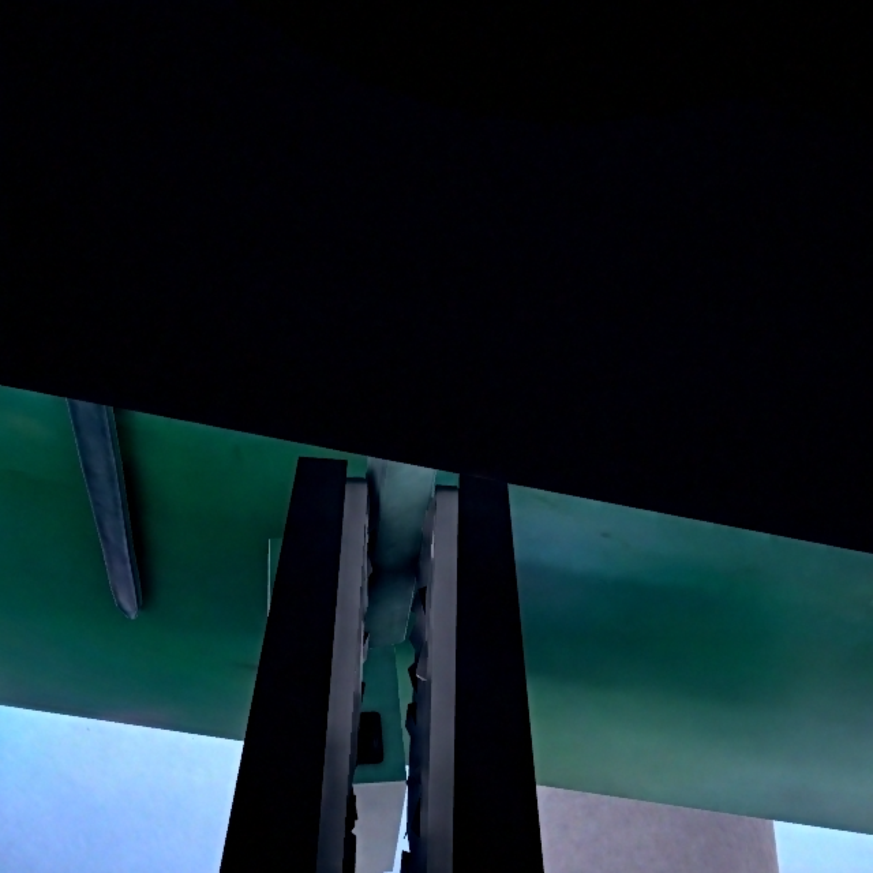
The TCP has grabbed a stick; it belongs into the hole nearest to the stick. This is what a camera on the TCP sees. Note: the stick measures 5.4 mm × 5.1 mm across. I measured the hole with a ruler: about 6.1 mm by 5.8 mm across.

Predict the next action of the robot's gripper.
Swing the stick's rear end 4.1 degrees away from the viewer, pivoting on its leading end. Twist it 9.4 degrees clockwise, as seen from its rear end. Move the stick 1.6 mm to the left and 0.6 mm away from the viewer. Then slide it straight in.
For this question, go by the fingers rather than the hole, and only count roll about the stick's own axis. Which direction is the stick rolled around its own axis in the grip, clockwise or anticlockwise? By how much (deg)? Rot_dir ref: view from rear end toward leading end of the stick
Anticlockwise, 15.4 degrees
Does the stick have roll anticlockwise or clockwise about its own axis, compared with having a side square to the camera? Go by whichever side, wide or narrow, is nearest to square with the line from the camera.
Anticlockwise
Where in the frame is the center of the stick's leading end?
(378, 626)
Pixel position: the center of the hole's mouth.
(355, 738)
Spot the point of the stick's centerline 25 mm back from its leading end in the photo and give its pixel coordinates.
(397, 494)
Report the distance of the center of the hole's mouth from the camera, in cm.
13.7 cm
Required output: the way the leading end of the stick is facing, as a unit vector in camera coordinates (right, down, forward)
[-0.12, 0.64, 0.76]
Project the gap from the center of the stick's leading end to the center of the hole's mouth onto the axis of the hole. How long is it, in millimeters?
27.7 mm
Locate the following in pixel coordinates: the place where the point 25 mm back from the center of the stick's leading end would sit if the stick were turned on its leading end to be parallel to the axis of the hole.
(392, 478)
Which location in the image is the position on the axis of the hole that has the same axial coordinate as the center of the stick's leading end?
(364, 620)
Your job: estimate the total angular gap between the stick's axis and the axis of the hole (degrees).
4.3 degrees
